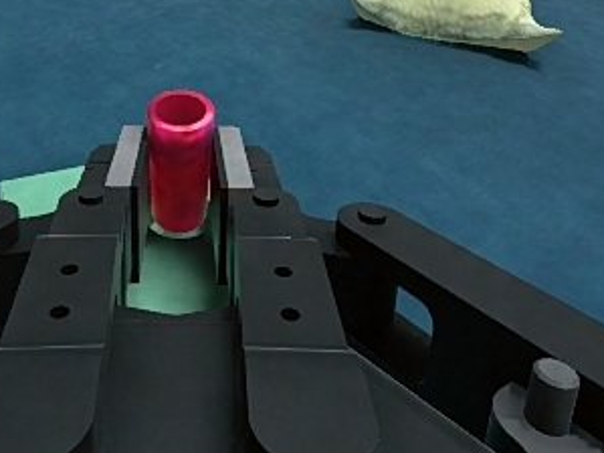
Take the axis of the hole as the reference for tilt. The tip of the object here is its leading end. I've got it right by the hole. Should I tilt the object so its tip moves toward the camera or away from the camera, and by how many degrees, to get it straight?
Tip toward the camera, 4°
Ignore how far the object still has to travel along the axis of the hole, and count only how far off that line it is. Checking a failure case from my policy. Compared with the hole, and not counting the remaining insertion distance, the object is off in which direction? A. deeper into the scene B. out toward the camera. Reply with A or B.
B
